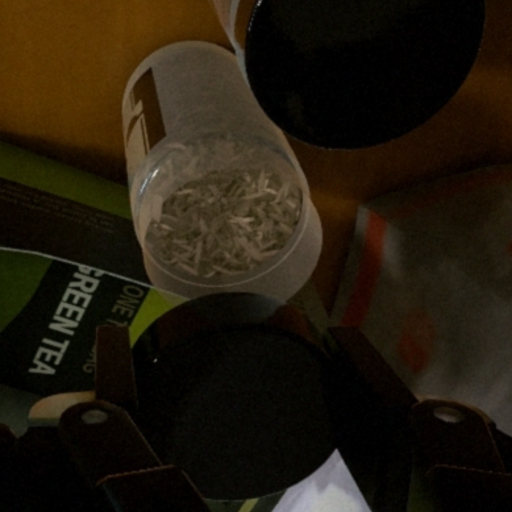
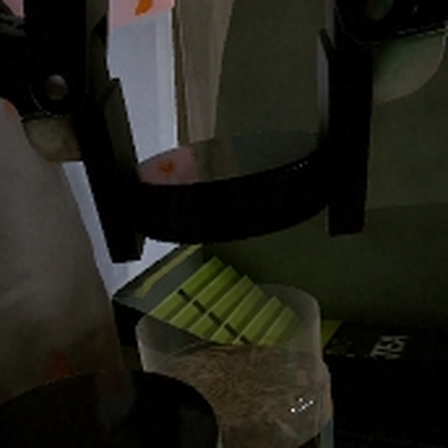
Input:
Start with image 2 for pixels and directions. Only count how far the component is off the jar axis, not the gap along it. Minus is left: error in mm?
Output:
4 mm
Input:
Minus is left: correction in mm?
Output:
-4 mm
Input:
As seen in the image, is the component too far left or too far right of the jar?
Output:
Too far right
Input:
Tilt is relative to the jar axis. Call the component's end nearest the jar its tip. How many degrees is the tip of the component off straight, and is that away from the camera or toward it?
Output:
4.3°, away from the camera
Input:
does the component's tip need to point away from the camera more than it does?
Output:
no
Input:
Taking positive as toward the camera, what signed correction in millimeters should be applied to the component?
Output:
+22 mm
